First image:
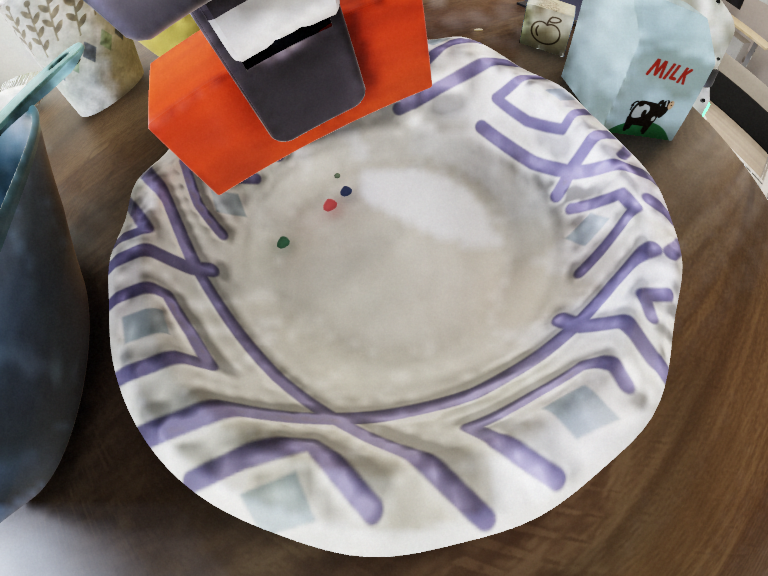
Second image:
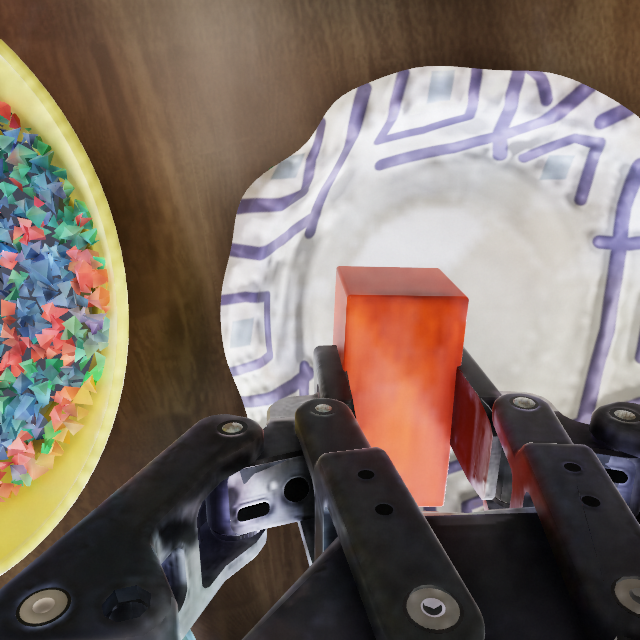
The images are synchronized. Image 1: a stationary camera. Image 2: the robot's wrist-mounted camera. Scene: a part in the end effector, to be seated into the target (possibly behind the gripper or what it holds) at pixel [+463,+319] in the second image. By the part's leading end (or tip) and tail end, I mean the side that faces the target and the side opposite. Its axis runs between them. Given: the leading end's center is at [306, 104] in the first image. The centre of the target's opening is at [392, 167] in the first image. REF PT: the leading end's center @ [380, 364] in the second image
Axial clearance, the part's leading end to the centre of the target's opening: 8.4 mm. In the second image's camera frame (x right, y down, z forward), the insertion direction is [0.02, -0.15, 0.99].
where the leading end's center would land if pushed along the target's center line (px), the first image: [312, 128]

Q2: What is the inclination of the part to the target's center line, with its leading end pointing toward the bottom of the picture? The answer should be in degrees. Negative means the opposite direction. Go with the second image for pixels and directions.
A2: -11

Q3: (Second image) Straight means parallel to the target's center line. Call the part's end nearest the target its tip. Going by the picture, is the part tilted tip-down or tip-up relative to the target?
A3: tip-up

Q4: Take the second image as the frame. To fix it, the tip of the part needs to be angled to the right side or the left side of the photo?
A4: It needs to be angled to the right side.

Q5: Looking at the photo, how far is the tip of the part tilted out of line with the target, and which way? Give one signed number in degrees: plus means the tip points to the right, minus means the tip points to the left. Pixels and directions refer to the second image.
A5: -5°

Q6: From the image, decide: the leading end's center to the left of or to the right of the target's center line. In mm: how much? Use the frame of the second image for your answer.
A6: 25.3 mm left

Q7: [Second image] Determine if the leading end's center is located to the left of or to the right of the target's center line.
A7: left
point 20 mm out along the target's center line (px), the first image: [390, 98]
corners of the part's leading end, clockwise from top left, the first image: [203, 128], [383, 36], [434, 87], [218, 197]
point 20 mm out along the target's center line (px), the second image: [478, 330]
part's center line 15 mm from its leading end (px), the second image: [390, 386]

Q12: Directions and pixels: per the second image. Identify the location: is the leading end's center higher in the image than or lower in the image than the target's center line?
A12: lower

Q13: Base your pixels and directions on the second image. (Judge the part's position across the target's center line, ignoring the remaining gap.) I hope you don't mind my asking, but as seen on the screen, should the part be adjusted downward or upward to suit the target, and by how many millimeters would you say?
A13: Upward, 12.0 mm
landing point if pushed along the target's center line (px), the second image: [378, 358]
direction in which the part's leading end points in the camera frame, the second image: [-0.07, -0.33, 0.94]
